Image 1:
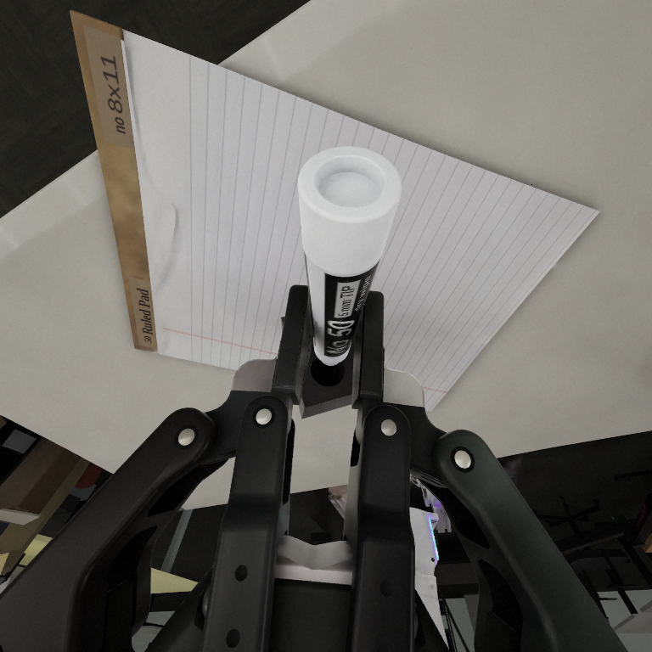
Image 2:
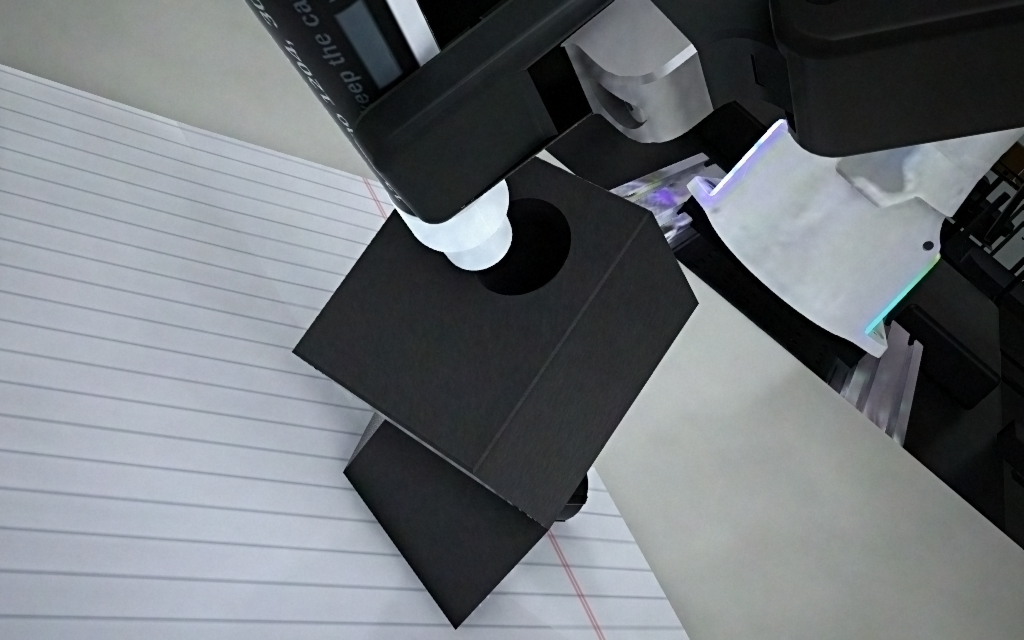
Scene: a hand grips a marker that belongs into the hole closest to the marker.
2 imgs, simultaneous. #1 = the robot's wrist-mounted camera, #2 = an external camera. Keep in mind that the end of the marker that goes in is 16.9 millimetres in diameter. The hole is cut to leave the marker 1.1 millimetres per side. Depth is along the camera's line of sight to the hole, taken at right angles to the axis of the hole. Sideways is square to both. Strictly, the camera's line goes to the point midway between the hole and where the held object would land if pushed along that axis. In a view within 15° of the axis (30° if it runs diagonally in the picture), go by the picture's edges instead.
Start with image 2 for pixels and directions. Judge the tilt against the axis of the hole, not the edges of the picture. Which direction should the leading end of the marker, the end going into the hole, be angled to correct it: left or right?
right
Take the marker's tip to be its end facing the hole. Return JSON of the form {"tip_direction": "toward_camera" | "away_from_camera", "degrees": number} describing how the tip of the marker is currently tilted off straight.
{"tip_direction": "away_from_camera", "degrees": 6}
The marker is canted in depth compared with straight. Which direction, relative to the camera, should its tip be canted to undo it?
Toward the camera
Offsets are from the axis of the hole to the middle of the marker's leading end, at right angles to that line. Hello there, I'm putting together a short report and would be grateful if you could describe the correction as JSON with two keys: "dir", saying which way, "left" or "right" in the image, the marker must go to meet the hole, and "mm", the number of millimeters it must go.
{"dir": "right", "mm": 4.8}
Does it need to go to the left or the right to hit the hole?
right
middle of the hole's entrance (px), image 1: (328, 369)
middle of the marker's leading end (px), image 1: (330, 354)
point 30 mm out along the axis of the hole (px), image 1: (336, 348)
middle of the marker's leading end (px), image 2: (477, 238)
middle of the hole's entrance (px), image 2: (519, 246)
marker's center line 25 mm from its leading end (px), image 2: (435, 166)
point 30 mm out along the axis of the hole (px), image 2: (454, 160)
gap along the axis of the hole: 9.8 mm
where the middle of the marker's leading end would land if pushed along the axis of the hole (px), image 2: (498, 262)
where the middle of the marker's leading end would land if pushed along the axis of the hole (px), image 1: (328, 360)
